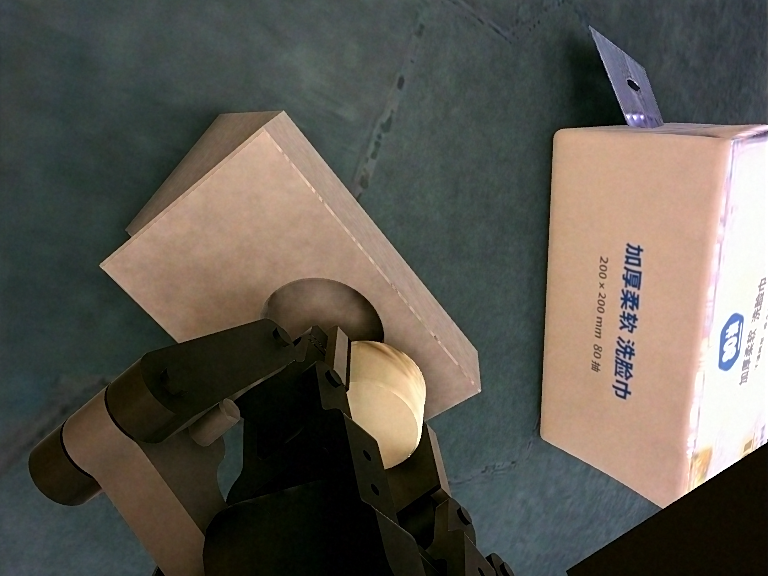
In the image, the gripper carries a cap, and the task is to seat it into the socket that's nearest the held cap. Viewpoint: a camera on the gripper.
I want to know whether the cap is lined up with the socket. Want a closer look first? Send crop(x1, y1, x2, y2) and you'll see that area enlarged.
crop(120, 156, 540, 576)
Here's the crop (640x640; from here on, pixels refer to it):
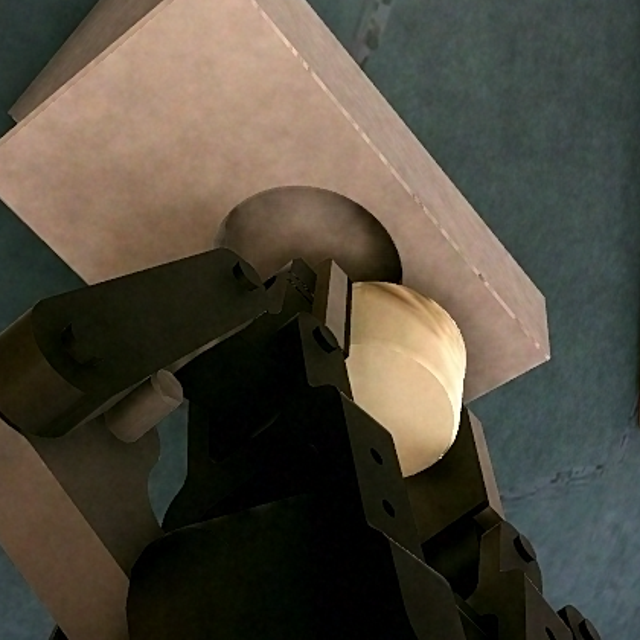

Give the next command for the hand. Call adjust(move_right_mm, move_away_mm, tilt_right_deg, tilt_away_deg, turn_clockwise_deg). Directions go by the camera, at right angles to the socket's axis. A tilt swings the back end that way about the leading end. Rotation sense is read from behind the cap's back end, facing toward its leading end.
adjust(-20.1, -13.9, 1, -1, 0)
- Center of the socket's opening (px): (305,273)
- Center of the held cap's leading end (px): (379,354)
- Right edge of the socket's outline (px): (399,297)
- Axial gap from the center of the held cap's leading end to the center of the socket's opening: 3.0 mm
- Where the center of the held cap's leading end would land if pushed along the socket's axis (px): (380,346)
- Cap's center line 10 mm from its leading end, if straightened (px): (373,383)
